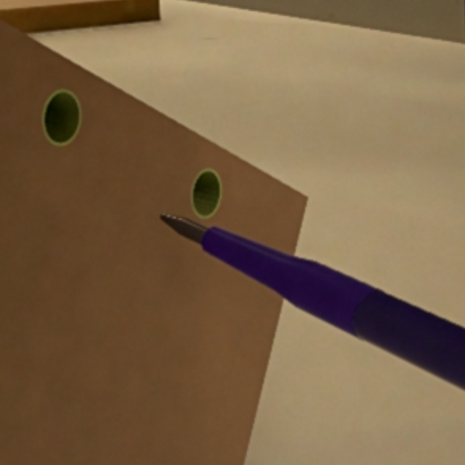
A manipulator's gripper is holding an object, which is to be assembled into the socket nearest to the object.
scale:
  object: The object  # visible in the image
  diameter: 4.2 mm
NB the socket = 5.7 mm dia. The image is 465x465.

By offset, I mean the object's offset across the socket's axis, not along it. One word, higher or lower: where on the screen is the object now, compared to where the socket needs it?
lower
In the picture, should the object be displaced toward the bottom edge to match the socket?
No
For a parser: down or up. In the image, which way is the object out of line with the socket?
down
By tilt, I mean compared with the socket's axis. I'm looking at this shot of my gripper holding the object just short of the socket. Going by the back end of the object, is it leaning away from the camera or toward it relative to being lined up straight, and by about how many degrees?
Toward the camera, 6.0°
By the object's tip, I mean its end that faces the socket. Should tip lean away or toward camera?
toward
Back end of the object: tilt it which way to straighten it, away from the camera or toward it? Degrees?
Away from the camera, 6.0°
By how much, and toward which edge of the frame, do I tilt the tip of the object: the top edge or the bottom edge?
8.9° toward the bottom edge
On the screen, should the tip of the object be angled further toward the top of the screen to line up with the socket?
No
